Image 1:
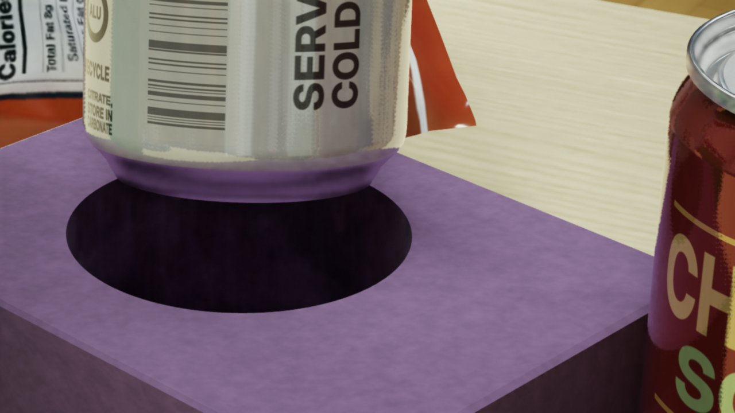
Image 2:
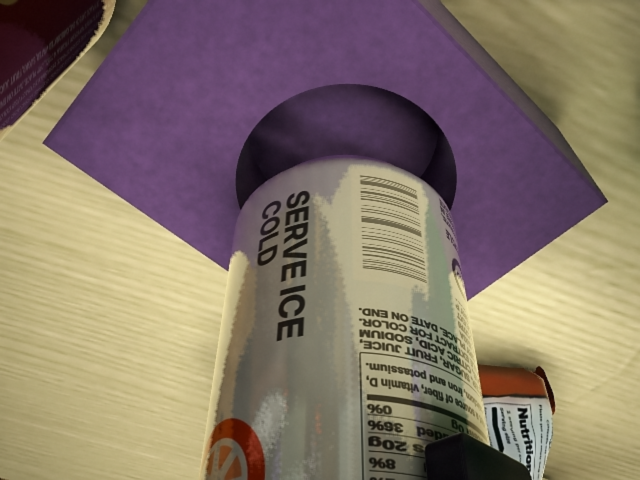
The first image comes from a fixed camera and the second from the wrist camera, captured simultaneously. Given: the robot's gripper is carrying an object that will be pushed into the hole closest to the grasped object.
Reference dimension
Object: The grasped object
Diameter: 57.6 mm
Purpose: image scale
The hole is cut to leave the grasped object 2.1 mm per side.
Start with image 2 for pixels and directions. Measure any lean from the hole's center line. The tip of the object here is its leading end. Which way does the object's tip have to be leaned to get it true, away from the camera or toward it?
Away
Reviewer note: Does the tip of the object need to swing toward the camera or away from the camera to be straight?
The tip needs to swing 14° away from the camera.
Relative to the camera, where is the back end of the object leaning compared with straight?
Away from the camera
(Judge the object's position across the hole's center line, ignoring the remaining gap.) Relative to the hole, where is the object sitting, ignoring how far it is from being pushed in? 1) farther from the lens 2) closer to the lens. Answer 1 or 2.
1
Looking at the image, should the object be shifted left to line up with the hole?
No
